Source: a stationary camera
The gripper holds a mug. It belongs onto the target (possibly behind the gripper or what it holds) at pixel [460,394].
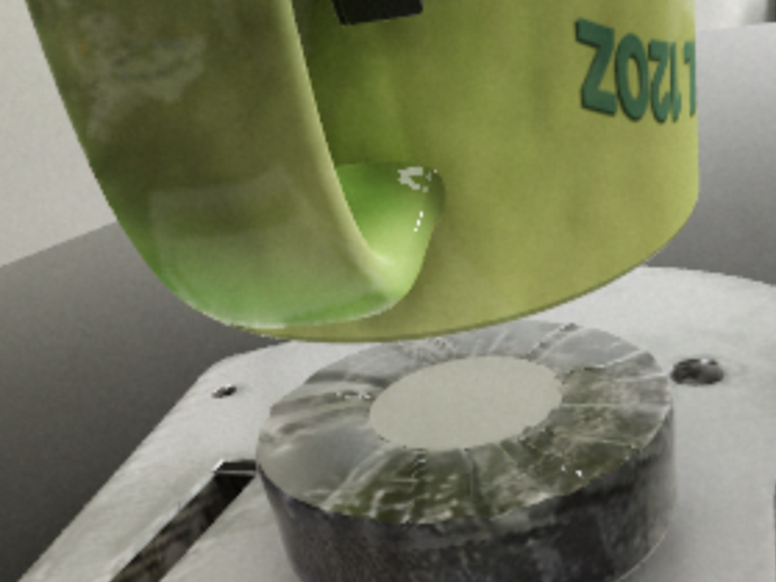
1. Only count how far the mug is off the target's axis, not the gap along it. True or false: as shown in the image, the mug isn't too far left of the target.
True

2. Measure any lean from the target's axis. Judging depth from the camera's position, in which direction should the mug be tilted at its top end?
Away from the camera's position

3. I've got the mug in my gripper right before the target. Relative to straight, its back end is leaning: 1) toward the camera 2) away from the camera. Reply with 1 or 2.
1

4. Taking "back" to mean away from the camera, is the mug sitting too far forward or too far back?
too far back
